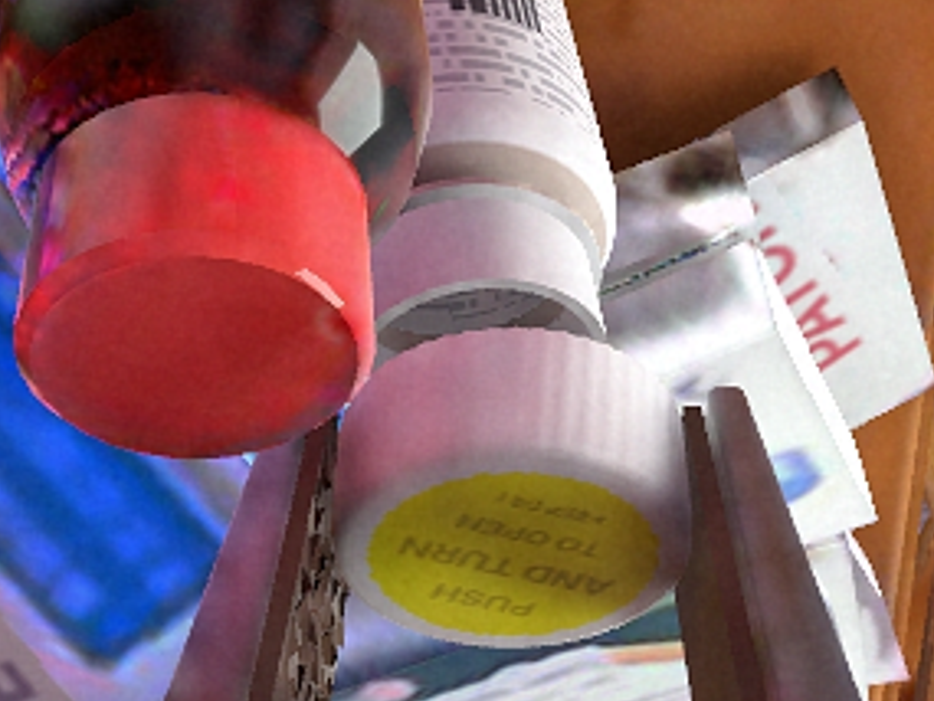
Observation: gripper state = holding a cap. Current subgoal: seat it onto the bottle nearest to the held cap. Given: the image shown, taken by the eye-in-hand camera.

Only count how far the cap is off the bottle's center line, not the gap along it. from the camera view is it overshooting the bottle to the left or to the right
to the right
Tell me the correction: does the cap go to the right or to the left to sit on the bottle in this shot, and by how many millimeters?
To the left, 2 millimeters
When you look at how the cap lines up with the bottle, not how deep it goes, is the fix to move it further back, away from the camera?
Yes
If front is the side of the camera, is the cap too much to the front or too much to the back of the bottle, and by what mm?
Too much to the front, 2 mm.
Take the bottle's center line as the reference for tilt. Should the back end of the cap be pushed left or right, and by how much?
Right, 7°
